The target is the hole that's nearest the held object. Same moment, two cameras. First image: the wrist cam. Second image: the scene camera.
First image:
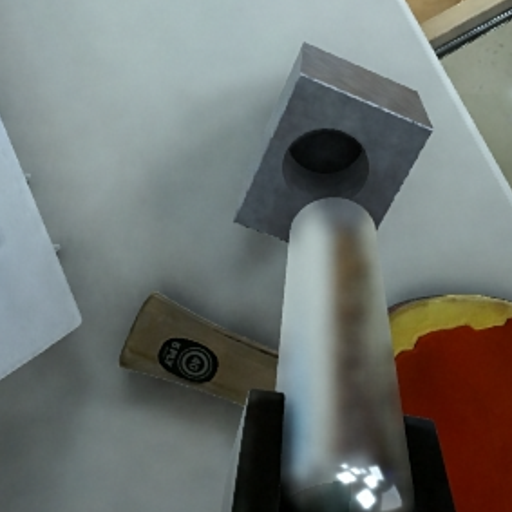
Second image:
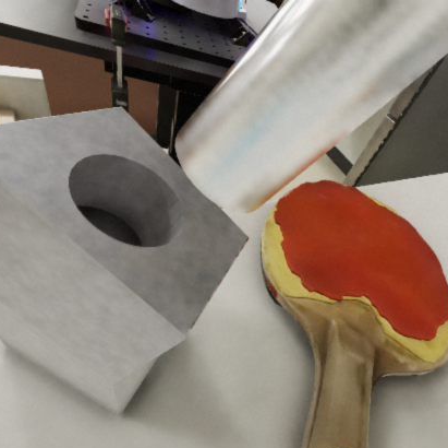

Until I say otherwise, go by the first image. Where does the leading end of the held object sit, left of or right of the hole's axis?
right
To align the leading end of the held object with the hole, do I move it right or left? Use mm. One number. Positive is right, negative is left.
-1.9
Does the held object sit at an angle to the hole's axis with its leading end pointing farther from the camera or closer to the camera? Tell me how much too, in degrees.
closer, 1°
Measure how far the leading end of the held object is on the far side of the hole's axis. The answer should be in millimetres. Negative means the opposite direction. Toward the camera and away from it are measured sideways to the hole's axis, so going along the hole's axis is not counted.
11.7
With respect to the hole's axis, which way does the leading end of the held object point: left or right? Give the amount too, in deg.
0°
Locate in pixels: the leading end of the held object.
(332, 232)
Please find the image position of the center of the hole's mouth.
(325, 168)
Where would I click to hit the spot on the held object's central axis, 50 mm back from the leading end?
(336, 355)
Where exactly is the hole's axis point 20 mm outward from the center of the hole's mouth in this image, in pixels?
(326, 199)
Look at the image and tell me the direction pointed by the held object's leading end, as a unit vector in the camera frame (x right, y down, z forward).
[-0.04, -0.41, 0.91]
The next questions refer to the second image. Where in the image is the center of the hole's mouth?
(134, 199)
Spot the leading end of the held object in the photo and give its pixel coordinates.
(218, 173)
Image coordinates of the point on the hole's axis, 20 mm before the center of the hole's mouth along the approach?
(176, 147)
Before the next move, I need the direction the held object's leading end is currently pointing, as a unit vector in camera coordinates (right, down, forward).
[-0.72, 0.51, 0.46]
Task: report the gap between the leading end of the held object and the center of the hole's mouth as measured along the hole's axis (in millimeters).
19.5 mm
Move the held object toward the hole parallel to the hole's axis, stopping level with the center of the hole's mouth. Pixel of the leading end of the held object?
(176, 216)
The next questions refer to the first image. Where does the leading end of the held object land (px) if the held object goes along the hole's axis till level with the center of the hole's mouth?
(332, 199)
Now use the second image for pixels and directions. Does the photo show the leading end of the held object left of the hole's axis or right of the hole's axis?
right
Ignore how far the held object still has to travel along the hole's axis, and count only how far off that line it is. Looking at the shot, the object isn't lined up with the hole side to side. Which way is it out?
Right
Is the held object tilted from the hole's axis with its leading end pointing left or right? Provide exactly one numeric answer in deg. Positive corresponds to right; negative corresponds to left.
-1
